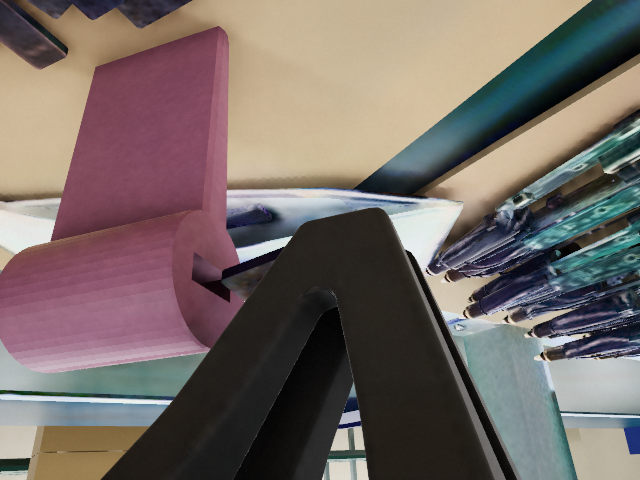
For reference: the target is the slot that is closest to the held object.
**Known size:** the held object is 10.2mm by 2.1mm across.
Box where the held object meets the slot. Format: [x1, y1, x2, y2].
[190, 240, 310, 360]
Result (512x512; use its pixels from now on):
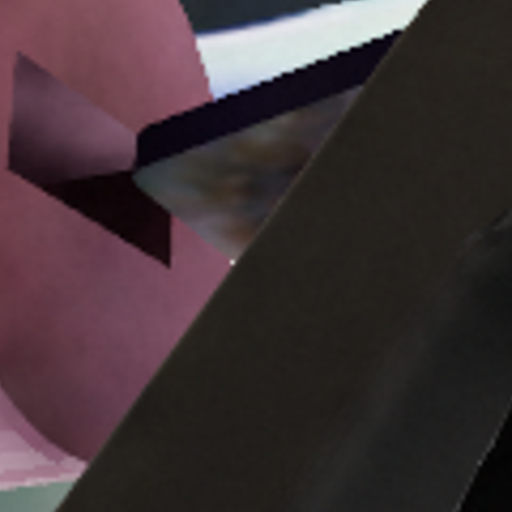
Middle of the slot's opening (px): (97, 164)
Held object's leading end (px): (200, 213)
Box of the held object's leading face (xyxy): [123, 132, 270, 289]
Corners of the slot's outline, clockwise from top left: (15, 48), (174, 161), (170, 268), (6, 168)

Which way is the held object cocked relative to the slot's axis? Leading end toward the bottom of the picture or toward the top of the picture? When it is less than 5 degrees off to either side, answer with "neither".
Down

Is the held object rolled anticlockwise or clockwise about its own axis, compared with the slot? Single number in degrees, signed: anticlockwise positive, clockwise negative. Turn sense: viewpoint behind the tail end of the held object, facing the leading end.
-13

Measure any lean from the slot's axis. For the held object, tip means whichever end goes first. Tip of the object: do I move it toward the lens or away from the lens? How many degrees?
Toward the lens, 6°

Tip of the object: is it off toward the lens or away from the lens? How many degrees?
Away from the lens, 6°

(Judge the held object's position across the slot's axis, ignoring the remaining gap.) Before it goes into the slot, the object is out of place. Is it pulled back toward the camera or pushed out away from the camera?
Pushed out
